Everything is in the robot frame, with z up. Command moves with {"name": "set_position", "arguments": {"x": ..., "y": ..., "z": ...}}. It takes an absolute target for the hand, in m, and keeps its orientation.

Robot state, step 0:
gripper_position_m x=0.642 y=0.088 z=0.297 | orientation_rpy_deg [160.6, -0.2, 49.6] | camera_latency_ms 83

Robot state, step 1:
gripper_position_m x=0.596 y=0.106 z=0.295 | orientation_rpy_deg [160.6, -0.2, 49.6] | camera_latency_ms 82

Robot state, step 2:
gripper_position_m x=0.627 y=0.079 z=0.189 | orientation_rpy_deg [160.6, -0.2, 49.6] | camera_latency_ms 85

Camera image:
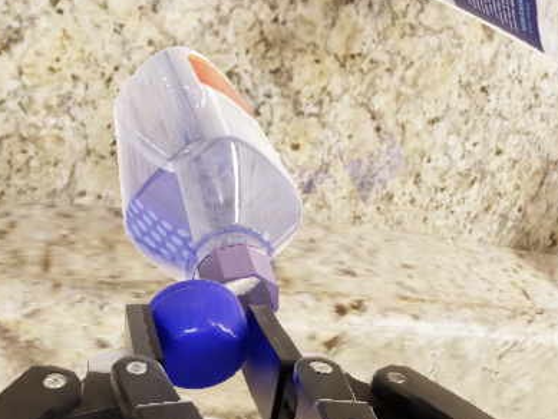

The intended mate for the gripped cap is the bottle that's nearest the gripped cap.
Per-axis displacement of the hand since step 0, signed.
x=-0.015 y=-0.009 z=-0.108
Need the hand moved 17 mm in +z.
{"name": "set_position", "arguments": {"x": 0.627, "y": 0.079, "z": 0.206}}
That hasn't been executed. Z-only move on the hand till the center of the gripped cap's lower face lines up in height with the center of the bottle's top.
{"name": "set_position", "arguments": {"x": 0.627, "y": 0.079, "z": 0.184}}
